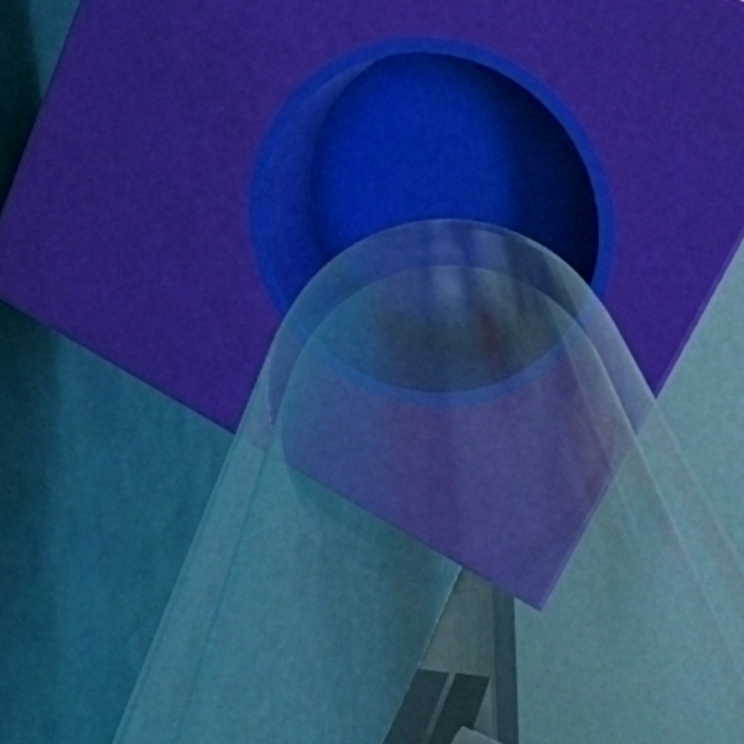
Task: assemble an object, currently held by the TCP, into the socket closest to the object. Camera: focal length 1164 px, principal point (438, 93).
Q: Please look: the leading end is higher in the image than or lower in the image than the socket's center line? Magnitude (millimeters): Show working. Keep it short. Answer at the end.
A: Leading end at (446, 393), socket at (424, 225)
Gap along the axis ≈ 15.2 mm
Pushed straight in, it lands at (465, 363)
Its miss has a component of 134.8 px toward the bottom of the picture
Scale that way ≈ 4.9 px/mm
Offset = 134.8 / 4.9 = 27.5 mm
Final answer: 27.5 mm lower

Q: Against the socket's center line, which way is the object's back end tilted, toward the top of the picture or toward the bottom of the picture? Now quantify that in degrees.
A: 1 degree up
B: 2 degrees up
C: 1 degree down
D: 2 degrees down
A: B

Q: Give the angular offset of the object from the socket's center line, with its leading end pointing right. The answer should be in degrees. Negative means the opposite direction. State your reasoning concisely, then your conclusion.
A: Leading end at (446, 393)
50 mm back along its center line: (454, 520)
If it were straight, that would be at (363, 526)
The difference has a component of 88.4 px right
At about 6.77 px/mm, that's 88.4 / 6.77 = 13.1 mm
Its back end leans asin(13.1 / 50) = 15° that way, so its leading end points left
Final answer: -15

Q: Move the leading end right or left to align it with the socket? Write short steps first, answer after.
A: Leading end at (446, 393), socket at (424, 225)
Gap along the axis ≈ 15.2 mm
Pushed straight in, it lands at (465, 363)
Its miss has a component of 41.2 px right
Scale that way ≈ 4.94 px/mm
Offset = 41.2 / 4.94 = 8.3 mm
Final answer: Left

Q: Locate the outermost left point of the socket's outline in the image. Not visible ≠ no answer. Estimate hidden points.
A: (262, 215)

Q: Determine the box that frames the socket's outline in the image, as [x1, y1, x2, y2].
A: [262, 52, 598, 392]

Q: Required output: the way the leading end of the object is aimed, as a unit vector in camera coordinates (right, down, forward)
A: [-0.01, -0.11, 0.99]

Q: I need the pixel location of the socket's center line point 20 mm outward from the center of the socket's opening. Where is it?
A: (395, 252)

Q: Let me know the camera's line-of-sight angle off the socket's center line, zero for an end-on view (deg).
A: 21

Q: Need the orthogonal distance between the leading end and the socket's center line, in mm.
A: 28.7

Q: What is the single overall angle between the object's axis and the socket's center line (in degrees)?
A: 15
